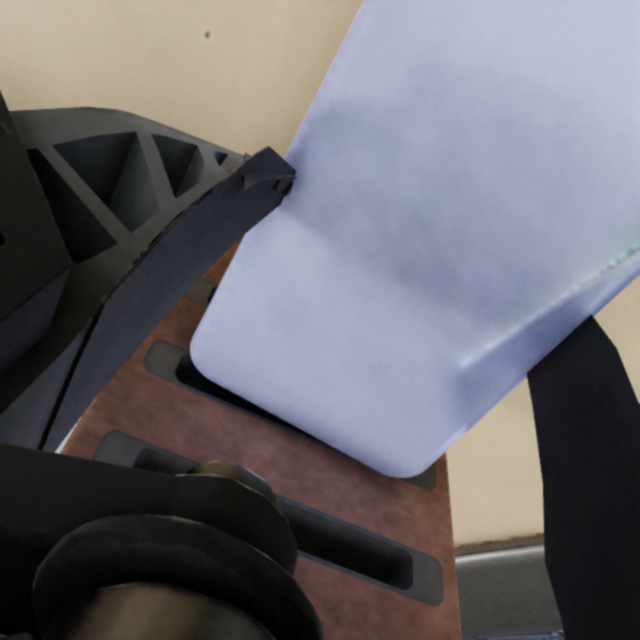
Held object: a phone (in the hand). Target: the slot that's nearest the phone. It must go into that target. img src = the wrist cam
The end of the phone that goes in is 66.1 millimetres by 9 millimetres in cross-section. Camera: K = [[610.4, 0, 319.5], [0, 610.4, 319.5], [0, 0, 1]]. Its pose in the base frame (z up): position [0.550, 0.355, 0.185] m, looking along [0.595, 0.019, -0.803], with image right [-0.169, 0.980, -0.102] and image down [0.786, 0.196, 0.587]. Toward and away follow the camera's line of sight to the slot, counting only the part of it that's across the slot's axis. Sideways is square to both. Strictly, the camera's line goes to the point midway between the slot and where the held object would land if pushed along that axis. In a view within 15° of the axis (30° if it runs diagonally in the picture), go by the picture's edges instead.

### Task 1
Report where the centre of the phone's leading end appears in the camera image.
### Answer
[298, 418]

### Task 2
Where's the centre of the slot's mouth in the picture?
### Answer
[298, 416]

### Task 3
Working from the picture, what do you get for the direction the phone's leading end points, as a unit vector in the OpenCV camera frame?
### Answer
[-0.45, 0.66, 0.60]

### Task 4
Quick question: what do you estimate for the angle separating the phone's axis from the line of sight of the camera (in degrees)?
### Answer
44

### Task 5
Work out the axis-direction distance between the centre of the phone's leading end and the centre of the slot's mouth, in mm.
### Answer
2

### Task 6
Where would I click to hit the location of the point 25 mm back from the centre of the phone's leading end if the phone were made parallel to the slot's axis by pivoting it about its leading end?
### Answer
[344, 353]

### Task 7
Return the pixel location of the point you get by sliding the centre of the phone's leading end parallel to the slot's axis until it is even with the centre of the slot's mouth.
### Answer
[295, 423]

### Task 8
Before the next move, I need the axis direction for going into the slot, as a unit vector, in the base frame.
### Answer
[0.96, -0.29, 0.00]

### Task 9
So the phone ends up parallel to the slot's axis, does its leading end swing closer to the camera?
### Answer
Yes

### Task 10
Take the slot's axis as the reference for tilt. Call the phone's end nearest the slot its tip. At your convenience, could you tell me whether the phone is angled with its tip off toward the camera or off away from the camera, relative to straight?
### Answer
Away

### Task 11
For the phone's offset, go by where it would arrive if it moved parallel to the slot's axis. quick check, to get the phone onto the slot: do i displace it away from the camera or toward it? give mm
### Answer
away from the camera, 3 mm

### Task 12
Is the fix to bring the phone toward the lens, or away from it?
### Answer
Away from the lens, 3 mm.

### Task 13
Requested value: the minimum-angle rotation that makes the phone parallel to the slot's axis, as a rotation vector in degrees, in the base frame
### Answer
[-1, -3, 1]

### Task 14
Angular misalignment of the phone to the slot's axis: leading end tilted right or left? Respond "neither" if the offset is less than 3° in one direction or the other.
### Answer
neither

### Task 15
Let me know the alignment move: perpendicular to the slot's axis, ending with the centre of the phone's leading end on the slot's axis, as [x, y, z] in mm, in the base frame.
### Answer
[0.2, 0.5, -2.5]

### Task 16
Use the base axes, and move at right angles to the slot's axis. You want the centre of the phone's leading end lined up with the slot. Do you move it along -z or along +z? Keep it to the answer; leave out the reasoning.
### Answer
-z

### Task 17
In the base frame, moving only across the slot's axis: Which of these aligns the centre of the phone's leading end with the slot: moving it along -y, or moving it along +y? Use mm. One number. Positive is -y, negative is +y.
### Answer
-1

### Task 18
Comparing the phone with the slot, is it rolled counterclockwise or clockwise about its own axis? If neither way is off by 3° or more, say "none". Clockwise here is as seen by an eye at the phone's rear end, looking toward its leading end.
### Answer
Clockwise

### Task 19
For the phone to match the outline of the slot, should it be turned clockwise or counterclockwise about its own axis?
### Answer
Counterclockwise
